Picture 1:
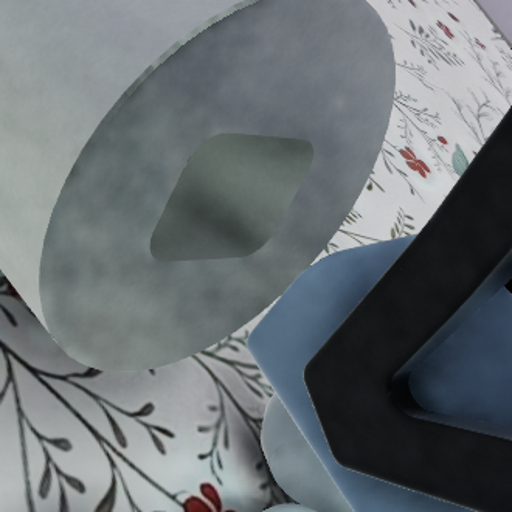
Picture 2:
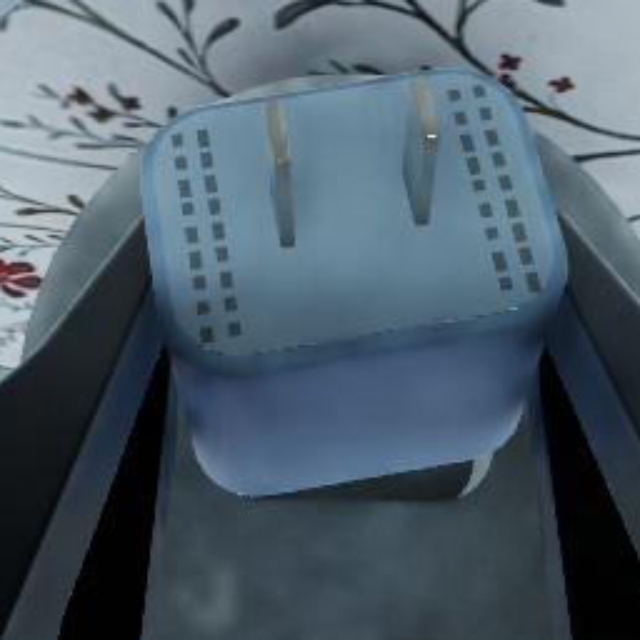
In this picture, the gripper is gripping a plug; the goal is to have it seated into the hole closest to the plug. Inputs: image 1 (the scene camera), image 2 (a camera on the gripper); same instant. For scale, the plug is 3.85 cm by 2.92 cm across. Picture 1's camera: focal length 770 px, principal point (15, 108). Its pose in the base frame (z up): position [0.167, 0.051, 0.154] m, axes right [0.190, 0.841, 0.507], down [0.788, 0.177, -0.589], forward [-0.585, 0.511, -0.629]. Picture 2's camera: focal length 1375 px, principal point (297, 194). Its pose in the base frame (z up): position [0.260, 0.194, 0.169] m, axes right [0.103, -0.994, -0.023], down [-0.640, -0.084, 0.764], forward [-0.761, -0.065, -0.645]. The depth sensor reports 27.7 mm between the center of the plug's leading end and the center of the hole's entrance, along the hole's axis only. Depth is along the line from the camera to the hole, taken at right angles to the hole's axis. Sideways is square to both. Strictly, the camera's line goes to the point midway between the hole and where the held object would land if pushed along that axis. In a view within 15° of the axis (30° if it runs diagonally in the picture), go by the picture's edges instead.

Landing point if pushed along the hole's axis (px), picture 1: (236, 199)
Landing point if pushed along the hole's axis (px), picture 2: (346, 390)
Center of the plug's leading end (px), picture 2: (346, 364)
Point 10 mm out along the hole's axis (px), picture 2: (349, 380)
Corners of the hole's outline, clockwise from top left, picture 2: (210, 281), (489, 283), (494, 502), (203, 498)
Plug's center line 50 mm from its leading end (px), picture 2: (350, 147)
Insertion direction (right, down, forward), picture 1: [-0.49, -0.47, 0.73]
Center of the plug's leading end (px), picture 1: (345, 285)
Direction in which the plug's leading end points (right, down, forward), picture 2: [0.02, 0.49, 0.87]
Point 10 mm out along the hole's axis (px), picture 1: (270, 228)
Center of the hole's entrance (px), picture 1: (235, 199)
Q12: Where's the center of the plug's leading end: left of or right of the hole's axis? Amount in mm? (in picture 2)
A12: Left, 0.4 mm
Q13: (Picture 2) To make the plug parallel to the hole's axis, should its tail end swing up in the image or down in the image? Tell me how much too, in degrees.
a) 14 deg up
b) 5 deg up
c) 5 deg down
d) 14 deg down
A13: d
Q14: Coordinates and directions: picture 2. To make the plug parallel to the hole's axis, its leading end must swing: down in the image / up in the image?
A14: Up
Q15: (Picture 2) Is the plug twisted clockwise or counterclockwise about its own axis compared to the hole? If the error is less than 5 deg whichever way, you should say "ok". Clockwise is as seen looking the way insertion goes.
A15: Counterclockwise
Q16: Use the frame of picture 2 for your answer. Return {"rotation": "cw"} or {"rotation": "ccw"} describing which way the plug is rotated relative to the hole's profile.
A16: {"rotation": "ccw"}
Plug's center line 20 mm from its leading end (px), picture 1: (425, 386)
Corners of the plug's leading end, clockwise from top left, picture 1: (312, 250), (461, 219), (370, 311), (228, 351)
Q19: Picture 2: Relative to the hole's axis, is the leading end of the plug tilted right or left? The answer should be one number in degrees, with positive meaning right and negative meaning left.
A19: -1
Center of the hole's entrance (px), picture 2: (349, 389)
